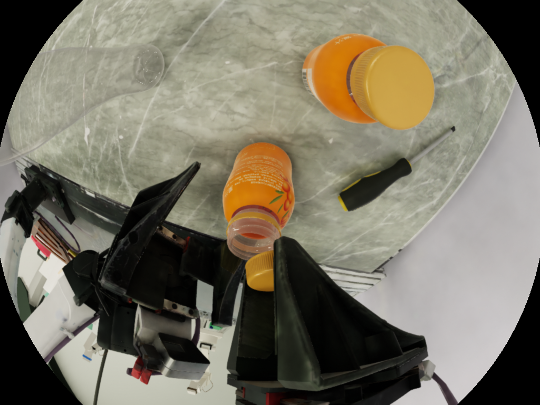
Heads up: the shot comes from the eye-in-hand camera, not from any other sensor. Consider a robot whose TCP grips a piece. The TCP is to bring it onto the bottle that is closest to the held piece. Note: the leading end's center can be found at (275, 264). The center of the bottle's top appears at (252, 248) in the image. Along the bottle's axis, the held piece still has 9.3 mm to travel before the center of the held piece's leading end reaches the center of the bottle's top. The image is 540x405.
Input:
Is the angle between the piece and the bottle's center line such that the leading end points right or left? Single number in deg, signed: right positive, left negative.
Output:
-10

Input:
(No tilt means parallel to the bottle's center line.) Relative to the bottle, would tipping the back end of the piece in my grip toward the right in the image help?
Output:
No

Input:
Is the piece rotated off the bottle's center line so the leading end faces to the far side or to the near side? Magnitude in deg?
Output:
near side, 5°

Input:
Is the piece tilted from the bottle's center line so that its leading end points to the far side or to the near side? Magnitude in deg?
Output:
near side, 5°

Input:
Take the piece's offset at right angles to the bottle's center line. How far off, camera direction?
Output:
4 mm too far from the camera.
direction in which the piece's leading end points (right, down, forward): [-0.13, -0.70, 0.70]
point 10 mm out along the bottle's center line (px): (250, 260)
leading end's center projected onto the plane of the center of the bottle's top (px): (275, 253)
